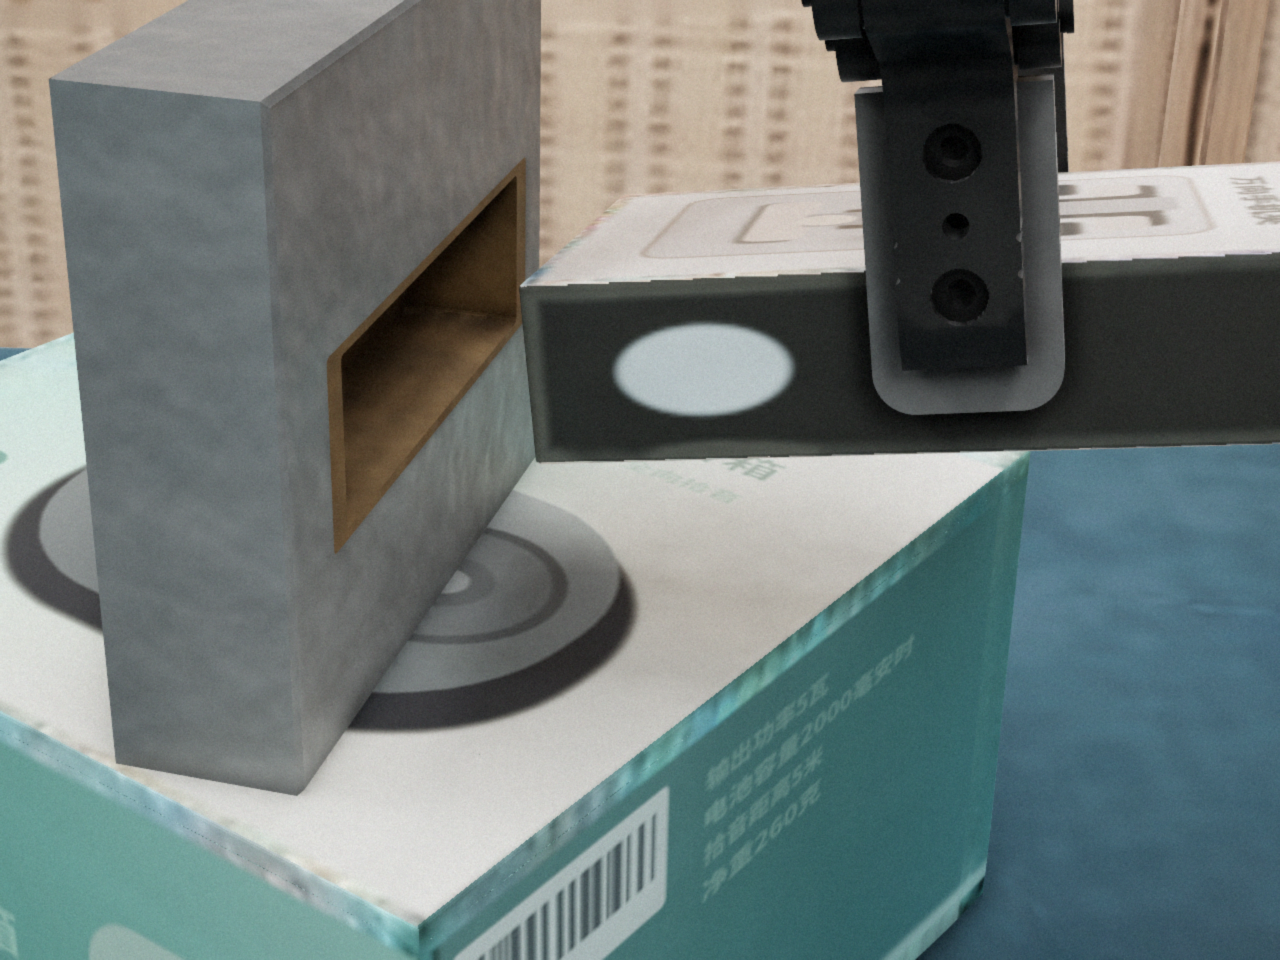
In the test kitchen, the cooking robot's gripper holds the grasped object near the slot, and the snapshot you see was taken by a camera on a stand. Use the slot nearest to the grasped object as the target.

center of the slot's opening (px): x=439, y=337
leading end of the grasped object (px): x=582, y=316
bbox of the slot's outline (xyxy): [340, 174, 516, 529]
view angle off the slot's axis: 72°
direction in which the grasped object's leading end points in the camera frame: [-0.98, 0.03, 0.19]
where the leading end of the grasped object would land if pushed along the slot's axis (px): x=445, y=299
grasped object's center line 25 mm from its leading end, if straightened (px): x=759, y=338
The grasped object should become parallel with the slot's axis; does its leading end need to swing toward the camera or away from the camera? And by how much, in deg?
away, 2°
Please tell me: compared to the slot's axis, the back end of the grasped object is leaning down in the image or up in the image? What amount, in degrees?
up, 10°
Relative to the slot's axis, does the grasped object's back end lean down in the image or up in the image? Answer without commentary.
up
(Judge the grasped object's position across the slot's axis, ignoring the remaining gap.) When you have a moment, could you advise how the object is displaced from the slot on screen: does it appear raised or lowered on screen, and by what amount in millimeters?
Raised, 5.4 mm
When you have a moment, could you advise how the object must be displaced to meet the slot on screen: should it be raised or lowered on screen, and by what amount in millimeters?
Lowered, 5.4 mm
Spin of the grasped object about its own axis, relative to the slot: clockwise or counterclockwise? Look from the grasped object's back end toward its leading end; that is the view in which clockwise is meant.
clockwise
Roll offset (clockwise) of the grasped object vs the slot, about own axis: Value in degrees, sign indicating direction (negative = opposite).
10
